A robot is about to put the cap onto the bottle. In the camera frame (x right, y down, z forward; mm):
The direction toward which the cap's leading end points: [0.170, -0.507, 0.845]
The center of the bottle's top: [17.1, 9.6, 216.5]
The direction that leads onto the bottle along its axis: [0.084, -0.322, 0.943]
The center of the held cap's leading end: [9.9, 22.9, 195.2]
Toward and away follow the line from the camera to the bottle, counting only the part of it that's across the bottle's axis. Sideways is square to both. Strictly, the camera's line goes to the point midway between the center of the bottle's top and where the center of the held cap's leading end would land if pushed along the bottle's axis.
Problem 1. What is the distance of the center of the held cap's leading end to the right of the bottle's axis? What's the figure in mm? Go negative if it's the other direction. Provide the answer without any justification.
-4.9

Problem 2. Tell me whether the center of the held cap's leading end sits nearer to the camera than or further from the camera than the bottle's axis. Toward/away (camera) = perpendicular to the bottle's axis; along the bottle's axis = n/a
Further

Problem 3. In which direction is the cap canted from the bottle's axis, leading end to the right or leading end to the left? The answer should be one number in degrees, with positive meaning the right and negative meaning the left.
5

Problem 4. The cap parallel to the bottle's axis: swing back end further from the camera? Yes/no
No
